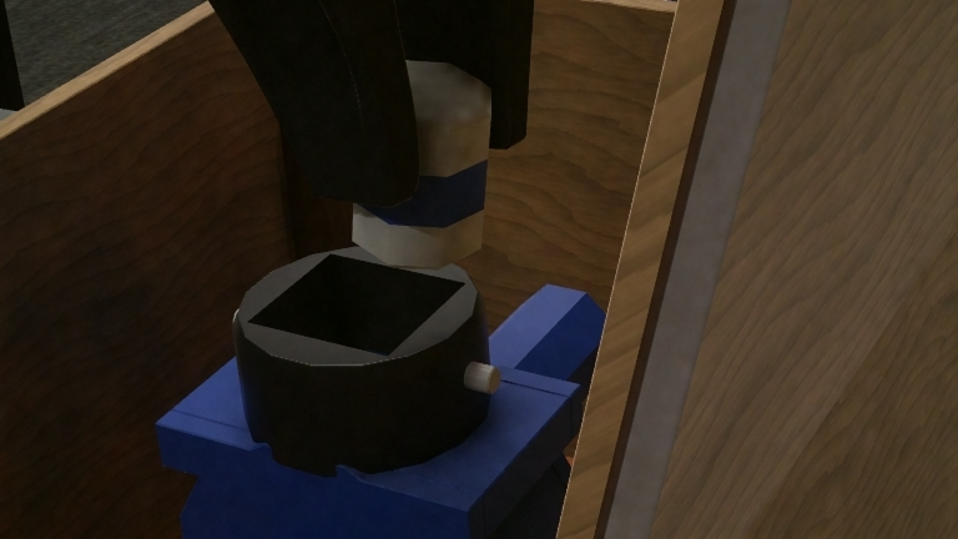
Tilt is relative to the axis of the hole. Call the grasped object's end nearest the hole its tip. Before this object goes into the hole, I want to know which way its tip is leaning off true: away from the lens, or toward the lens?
Away from the lens
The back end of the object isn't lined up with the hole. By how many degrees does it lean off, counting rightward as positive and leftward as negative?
+7°
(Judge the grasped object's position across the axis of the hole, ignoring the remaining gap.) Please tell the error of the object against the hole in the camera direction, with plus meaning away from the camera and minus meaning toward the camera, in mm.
-12.3 mm
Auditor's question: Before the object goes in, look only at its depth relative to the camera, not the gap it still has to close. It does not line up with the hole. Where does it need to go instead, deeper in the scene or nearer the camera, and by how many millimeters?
Deeper in the scene, 12.3 mm
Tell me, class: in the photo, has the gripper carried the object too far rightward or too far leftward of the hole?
It has carried it too far rightward.
